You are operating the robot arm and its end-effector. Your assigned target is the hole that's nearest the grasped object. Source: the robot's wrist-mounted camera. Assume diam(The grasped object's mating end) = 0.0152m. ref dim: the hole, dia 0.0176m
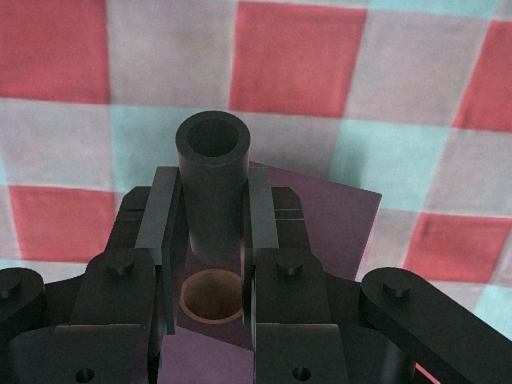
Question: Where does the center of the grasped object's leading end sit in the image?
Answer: (216, 244)
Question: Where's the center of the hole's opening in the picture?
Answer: (214, 295)
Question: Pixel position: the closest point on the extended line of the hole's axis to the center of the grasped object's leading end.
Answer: (214, 260)
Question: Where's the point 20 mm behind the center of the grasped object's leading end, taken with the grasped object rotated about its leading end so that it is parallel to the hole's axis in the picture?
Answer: (216, 187)
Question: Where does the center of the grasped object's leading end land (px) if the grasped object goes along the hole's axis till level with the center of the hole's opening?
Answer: (216, 279)
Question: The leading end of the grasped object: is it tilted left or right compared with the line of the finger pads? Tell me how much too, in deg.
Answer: 0.4° left
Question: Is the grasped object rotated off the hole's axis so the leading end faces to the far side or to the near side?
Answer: far side
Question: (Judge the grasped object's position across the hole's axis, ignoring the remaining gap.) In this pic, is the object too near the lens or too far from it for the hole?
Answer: Too far
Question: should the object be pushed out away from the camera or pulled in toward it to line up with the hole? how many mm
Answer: pulled in toward the camera, 6 mm
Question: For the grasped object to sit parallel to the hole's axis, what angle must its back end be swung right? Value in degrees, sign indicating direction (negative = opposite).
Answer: 1.0
